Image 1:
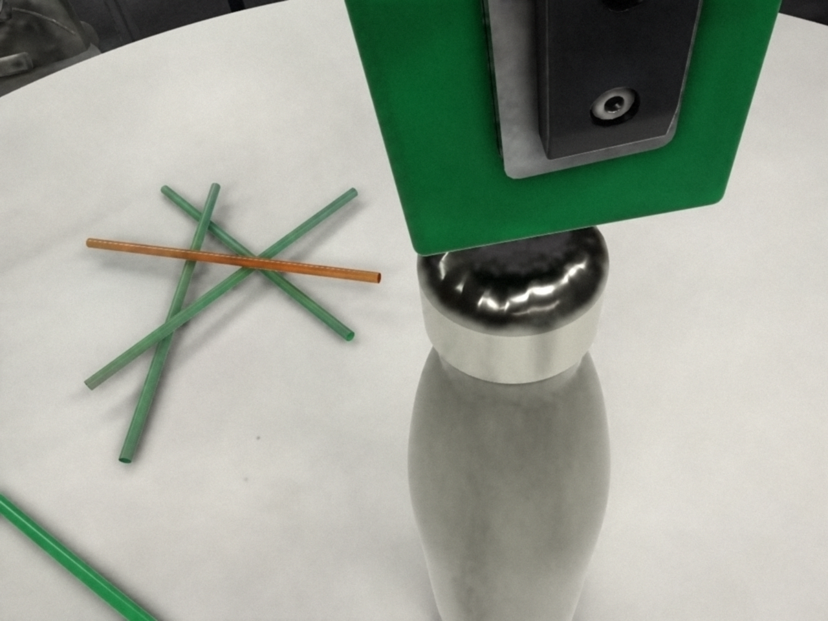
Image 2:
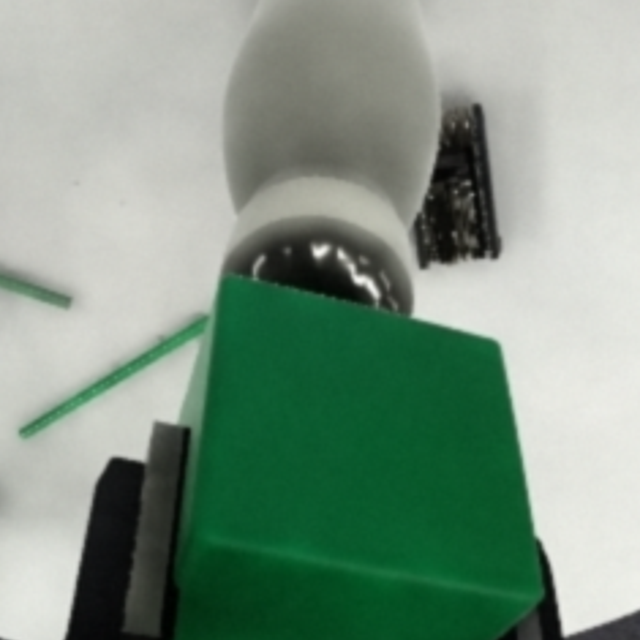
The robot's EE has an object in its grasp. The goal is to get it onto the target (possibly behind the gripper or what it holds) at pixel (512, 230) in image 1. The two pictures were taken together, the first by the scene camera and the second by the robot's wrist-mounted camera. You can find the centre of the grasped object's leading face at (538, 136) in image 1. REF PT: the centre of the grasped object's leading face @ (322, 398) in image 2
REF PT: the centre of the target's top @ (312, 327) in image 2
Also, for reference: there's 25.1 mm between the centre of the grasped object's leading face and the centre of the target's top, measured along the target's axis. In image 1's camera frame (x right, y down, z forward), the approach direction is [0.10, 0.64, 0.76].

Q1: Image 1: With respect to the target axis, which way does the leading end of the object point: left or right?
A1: right
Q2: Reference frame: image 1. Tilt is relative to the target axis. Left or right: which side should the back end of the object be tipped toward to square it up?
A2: Right
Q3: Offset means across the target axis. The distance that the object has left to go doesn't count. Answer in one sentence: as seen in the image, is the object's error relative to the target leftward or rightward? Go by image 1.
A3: Its error is rightward.
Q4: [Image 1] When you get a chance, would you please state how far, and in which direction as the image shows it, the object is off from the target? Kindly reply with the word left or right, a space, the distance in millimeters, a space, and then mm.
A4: right 4.3 mm
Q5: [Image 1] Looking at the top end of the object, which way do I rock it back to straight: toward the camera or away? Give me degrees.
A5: Away from the camera, 6°
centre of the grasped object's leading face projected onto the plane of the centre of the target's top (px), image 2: (328, 316)
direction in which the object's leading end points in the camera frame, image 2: [0.05, -0.79, 0.61]
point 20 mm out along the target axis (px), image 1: (514, 154)
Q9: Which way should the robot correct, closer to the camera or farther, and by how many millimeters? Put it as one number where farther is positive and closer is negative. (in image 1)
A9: +1.4 mm
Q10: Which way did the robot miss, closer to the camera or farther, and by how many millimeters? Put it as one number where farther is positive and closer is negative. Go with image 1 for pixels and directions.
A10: -1.4 mm
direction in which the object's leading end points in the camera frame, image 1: [0.18, 0.56, 0.81]
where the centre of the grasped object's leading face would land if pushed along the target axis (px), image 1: (532, 235)
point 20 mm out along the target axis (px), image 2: (306, 391)
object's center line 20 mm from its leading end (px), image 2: (322, 487)
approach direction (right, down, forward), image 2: [0.11, -0.72, 0.69]
